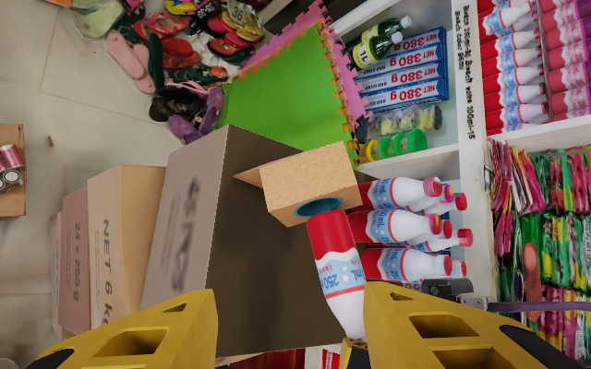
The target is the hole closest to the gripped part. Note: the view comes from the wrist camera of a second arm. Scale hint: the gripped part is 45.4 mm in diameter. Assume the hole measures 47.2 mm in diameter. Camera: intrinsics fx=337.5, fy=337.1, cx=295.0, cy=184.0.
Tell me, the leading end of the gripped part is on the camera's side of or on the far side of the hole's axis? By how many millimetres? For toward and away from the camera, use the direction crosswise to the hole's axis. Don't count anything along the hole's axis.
Unclear from this view: probably between 1 mm to the far side and 16 mm to the far side. A closer look or another angle would help.
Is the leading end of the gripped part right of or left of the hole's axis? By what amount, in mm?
5 mm right
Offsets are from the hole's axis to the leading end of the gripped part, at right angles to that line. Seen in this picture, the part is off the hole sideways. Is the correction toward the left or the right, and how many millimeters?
Toward the left, 5 mm
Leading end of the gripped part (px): (325, 216)
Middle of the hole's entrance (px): (318, 207)
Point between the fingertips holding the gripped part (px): (354, 339)
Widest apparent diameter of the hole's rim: 44 px
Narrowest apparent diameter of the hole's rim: 14 px
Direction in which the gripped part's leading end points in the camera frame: [-0.22, -0.90, 0.38]
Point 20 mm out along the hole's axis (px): (323, 224)
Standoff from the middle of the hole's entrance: 8 mm
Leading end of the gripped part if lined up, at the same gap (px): (320, 214)
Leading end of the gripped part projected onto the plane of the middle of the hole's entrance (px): (323, 209)
